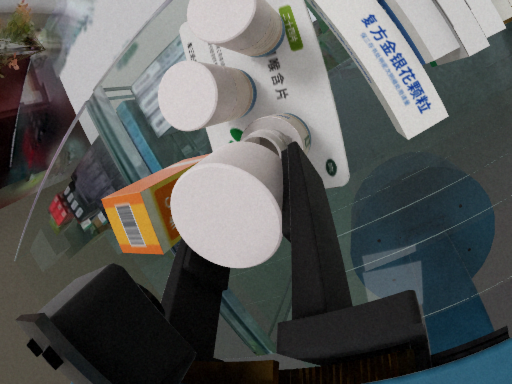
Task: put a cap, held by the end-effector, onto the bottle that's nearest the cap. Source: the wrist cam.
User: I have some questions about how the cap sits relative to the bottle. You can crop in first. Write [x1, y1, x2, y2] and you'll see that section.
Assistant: [210, 110, 370, 270]
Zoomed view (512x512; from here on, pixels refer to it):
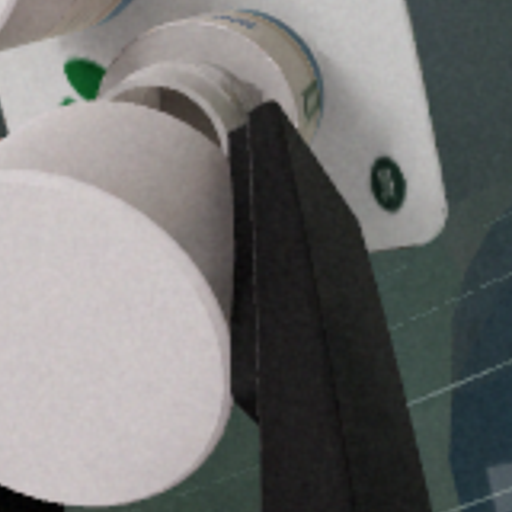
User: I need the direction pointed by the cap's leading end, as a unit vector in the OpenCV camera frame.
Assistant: [0.27, -0.42, 0.87]
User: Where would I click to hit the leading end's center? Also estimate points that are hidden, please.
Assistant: [116, 253]
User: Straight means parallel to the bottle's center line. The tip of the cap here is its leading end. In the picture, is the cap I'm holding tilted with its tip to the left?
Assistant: Yes
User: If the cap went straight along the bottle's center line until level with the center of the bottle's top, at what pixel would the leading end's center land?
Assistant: [189, 183]
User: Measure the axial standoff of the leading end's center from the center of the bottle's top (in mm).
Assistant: 33.6 mm
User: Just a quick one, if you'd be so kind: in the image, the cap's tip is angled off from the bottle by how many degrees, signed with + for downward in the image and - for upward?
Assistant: -4°
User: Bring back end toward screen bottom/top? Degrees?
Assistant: Toward screen top, 4°
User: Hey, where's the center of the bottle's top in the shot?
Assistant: [153, 155]
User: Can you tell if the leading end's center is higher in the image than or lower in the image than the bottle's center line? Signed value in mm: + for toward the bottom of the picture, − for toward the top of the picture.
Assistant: 4.3
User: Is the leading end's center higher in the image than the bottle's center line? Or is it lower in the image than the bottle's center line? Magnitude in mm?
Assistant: lower, 4.3 mm
